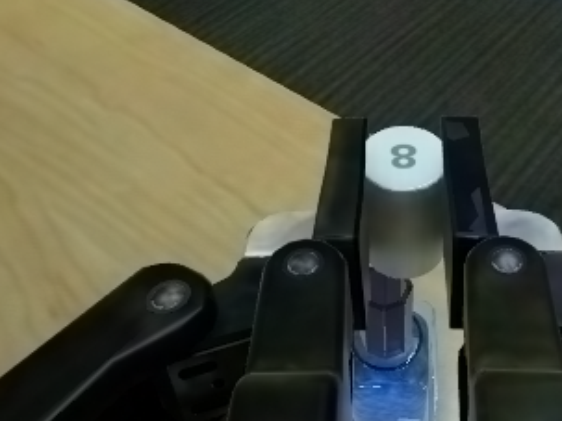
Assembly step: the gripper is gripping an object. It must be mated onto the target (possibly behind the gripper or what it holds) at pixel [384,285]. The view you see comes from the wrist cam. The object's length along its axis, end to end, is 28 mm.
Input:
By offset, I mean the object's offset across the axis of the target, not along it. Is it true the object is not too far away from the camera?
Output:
Yes
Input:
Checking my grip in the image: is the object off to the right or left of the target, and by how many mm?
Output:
Right, 5 mm
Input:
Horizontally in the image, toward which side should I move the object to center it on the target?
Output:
The left.
